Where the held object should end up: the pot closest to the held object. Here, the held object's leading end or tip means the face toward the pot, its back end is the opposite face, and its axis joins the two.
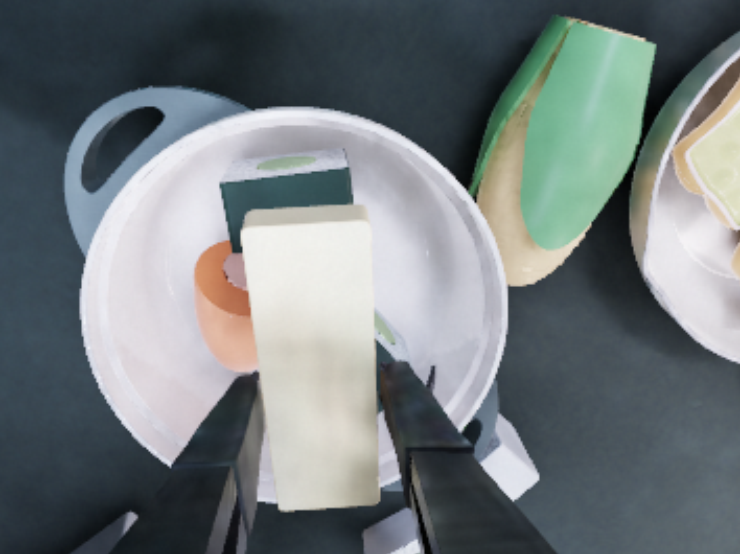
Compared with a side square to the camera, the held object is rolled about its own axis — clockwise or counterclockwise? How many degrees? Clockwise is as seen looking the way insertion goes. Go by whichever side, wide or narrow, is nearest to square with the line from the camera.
4 degrees counterclockwise
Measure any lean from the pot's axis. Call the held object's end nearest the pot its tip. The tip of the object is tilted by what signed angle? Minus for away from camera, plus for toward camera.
+7°
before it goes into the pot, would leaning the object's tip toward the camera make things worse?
yes
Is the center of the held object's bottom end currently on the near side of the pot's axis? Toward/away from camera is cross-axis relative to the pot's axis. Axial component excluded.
Yes
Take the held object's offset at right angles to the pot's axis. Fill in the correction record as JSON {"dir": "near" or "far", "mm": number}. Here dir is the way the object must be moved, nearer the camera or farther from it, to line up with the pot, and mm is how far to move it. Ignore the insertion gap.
{"dir": "far", "mm": 4.7}
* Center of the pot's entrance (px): (299, 330)
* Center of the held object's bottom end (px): (318, 359)
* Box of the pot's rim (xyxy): [87, 117, 502, 499]
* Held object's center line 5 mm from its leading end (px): (318, 371)
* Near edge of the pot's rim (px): (298, 116)
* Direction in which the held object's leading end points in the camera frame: [-0.05, -0.48, 0.88]
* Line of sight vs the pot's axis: 23 degrees
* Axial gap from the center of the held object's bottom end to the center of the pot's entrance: 28.2 mm
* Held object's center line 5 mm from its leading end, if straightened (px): (319, 369)
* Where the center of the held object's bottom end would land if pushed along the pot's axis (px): (317, 314)
